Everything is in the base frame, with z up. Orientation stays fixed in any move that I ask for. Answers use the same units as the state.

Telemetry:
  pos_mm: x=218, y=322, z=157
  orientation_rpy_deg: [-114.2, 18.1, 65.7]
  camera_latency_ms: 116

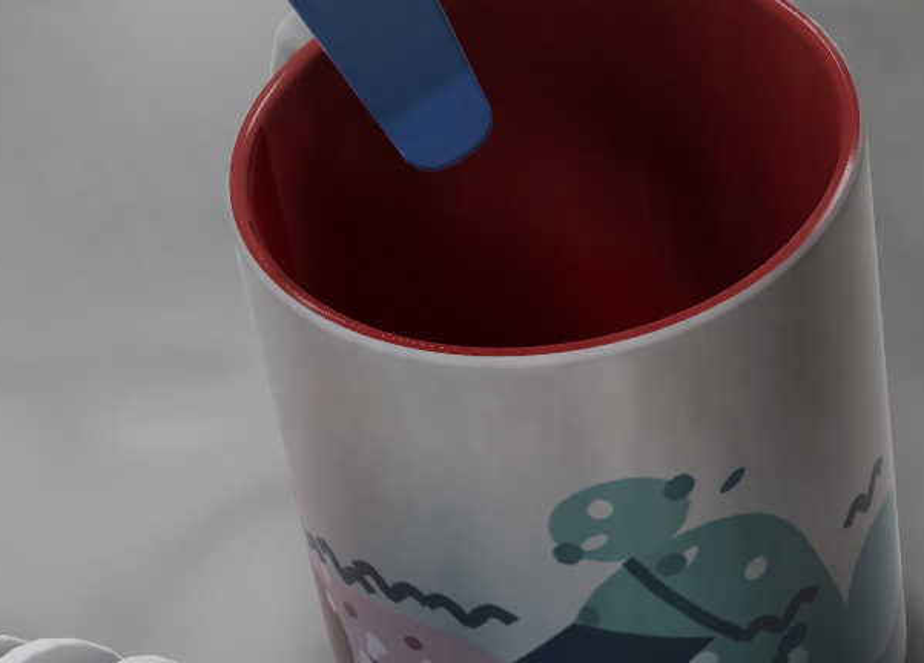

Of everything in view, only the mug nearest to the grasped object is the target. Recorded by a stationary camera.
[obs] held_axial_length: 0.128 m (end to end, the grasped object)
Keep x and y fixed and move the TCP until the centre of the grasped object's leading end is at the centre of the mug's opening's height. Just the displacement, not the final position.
x=0, y=0, z=-1
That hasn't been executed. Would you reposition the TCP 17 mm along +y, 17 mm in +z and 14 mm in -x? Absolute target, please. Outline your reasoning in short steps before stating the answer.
Now at x=218, y=322, z=157
Move by x=-14, y=17, z=17
x: 218 - 14 = 204
y: 322 + 17 = 339
z: 157 + 17 = 174
Answer: x=204, y=339, z=174
